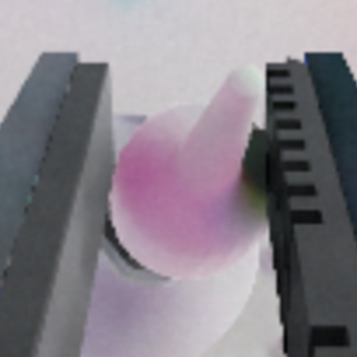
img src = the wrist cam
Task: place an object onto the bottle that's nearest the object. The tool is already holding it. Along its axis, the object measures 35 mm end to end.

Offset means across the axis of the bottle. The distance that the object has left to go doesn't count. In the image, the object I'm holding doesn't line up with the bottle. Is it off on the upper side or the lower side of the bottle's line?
upper
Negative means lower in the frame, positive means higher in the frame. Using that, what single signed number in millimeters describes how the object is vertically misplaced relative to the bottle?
+1.1 mm
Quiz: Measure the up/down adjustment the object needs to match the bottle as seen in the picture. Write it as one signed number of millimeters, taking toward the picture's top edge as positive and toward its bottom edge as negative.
-1.1 mm
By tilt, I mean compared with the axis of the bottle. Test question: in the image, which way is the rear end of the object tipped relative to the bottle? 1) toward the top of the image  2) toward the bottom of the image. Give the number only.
1
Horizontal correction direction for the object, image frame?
left
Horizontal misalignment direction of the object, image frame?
right
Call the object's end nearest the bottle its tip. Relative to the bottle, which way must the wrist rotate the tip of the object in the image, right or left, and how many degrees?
Left, 4.0 degrees
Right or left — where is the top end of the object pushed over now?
It is pushed over to the left.
